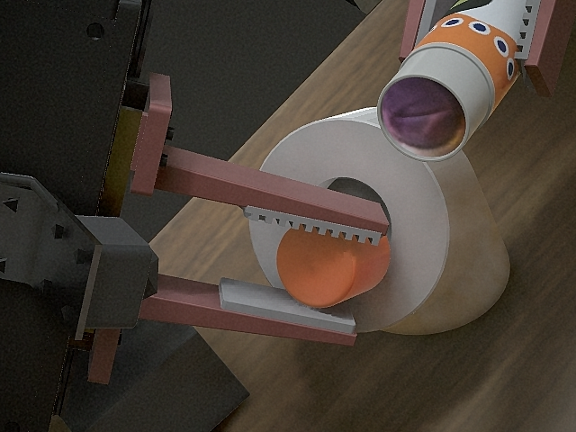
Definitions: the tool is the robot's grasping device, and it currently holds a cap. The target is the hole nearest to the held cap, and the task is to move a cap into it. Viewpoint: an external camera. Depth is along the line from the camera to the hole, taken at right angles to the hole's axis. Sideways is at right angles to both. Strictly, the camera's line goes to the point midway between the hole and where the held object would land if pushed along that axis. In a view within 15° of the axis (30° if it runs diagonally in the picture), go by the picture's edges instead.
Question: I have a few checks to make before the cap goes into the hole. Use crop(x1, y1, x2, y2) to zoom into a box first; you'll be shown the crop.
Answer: crop(260, 60, 530, 330)
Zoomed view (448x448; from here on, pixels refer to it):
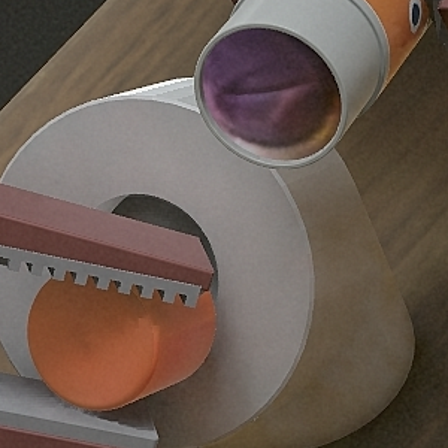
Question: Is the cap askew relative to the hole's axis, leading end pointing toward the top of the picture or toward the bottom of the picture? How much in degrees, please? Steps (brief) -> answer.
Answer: Leading end at [150, 315]
20 mm back along its center line: [101, 334]
If it were straight, that would be at [106, 336]
The difference has a component of 3.4 px toward the top of the picture
At about 5.53 px/mm, that's 3.4 / 5.53 = 0.6 mm
Its tail end leans asin(0.6 / 20) = 2° that way, so its leading end points toward the bottom of the picture
=> down, 2°
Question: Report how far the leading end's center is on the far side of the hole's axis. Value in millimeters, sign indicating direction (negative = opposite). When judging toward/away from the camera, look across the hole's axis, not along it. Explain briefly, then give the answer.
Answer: Leading end at [150, 315], hole at [141, 276]
Gap along the axis ≈ 4.6 mm
Pushed straight in, it lands at [159, 310]
Its miss has a component of 2.2 px to the near side
Scale that way ≈ 4.74 px/mm
Offset = 2.2 / 4.74 = 0.5 mm
=> -0.5
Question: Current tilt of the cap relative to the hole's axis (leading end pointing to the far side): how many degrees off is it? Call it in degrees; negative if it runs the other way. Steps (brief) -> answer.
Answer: If it were straight, the cap would be seen about 26° from end-on
It's seen about 29° from end-on
Its tail end leans 29 - 26 = 3° to the far side, so its leading end points to the near side
=> -3
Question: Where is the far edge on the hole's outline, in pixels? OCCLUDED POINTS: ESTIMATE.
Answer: [74, 307]
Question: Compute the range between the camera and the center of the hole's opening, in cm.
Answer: 46.0 cm
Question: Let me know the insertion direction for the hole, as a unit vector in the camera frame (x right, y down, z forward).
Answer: [0.43, -0.17, 0.88]
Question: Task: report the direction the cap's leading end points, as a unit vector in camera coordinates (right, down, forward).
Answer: [0.48, -0.16, 0.86]
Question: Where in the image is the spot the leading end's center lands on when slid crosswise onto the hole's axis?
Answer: [131, 280]
